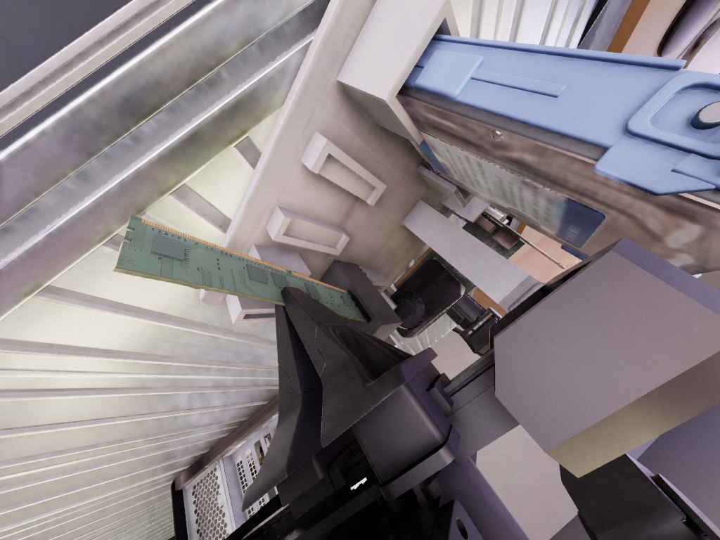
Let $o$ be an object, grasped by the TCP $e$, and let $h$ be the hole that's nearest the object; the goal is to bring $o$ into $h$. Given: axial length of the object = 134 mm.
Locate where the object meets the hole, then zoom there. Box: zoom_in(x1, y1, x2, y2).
zoom_in(200, 190, 420, 410)
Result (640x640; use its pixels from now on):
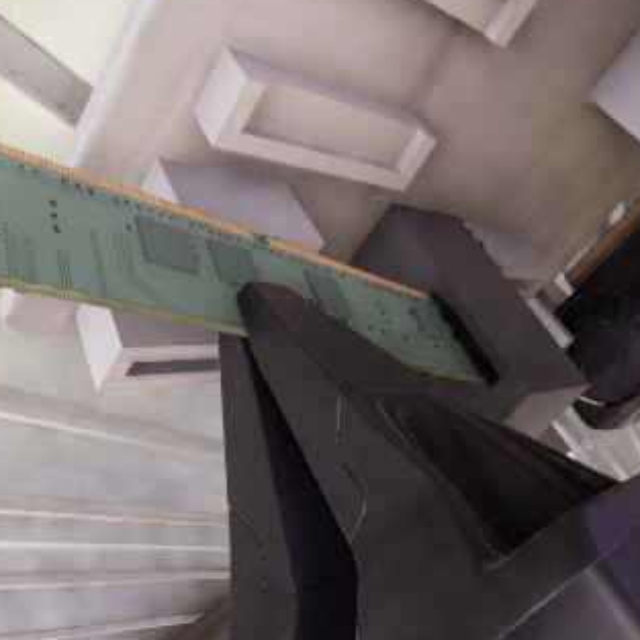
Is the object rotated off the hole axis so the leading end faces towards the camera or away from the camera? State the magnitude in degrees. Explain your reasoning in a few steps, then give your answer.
If it were straight, the object would be seen about 39° from end-on
It's seen about 37° from end-on
Its tail end leans 39 - 37 = 2° towards the camera, so its leading end points away from the camera
Final answer: 2° away
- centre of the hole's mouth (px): (461, 336)
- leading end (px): (455, 337)
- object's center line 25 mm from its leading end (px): (396, 320)
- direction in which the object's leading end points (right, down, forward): [0.57, 0.29, 0.77]
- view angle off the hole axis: 38°
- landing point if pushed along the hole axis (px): (460, 337)
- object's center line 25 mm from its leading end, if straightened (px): (391, 338)
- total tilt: 11°
